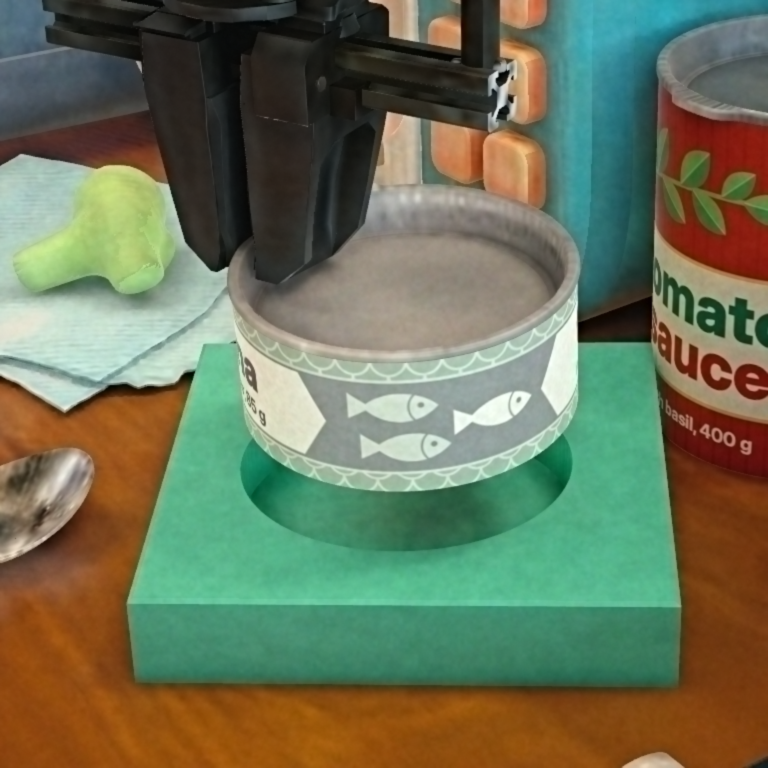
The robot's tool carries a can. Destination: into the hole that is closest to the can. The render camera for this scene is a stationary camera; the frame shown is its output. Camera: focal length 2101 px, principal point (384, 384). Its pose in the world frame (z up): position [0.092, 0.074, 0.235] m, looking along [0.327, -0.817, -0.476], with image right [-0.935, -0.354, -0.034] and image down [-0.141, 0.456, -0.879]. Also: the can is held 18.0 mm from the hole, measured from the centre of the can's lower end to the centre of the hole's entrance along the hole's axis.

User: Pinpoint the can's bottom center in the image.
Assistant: (410, 396)

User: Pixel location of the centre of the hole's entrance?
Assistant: (405, 460)

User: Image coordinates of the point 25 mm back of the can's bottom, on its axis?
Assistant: (403, 285)

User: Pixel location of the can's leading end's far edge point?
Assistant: (407, 312)

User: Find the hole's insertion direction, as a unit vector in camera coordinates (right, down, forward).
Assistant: [0.03, 0.88, 0.48]

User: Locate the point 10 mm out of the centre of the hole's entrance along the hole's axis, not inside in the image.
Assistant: (404, 417)

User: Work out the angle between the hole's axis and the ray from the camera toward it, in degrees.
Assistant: 59°

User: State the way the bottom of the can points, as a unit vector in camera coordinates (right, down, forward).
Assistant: [0.06, 0.85, 0.53]

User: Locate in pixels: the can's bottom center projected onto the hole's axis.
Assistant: (403, 382)

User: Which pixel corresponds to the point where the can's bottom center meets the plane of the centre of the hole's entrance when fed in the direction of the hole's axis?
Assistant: (412, 475)

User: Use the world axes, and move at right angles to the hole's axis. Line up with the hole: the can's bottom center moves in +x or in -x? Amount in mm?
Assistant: +x, 3.4 mm

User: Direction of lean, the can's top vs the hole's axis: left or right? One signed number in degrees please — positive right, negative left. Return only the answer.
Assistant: -1

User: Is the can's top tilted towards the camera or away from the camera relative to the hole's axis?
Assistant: towards

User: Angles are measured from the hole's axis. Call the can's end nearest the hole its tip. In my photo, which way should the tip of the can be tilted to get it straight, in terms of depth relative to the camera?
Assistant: Toward the camera

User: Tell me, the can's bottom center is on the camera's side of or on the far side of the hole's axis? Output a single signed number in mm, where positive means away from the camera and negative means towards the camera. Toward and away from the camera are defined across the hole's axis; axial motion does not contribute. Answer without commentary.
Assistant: -6.1

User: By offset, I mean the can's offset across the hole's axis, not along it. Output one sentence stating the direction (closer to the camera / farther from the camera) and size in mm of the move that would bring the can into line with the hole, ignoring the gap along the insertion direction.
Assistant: Move it 6.1 mm farther from the camera.

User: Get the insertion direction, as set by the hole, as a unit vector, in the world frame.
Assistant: [0.00, 0.00, -1.00]

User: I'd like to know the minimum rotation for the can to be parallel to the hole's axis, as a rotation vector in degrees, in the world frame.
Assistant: [4, 0, 0]

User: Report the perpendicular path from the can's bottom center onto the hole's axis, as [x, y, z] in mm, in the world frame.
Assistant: [3.4, -5.2, 0.0]
